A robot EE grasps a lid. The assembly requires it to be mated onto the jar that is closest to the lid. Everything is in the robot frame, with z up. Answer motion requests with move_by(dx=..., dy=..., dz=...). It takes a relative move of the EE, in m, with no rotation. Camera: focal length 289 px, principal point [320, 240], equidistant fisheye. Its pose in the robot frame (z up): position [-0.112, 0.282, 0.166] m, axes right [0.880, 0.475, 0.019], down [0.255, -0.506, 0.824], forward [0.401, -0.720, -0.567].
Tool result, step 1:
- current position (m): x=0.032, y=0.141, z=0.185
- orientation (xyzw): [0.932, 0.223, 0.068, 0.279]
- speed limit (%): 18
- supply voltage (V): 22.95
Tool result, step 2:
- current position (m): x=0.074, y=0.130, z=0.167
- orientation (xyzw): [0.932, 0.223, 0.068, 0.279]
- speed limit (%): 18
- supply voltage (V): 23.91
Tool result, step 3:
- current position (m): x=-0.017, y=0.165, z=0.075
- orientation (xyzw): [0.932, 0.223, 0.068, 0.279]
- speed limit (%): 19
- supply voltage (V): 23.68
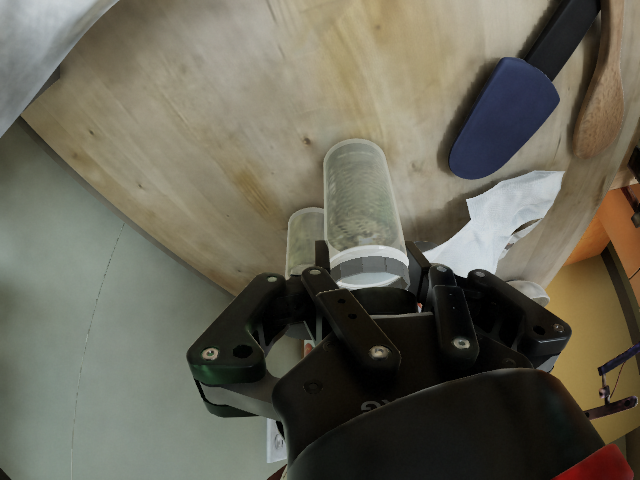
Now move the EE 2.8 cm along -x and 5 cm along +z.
move_by(dx=-0.028, dy=0.000, dz=0.050)
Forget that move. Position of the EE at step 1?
x=0.032, y=0.141, z=0.185
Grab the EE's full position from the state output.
x=-0.017, y=0.165, z=0.075
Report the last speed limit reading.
19%
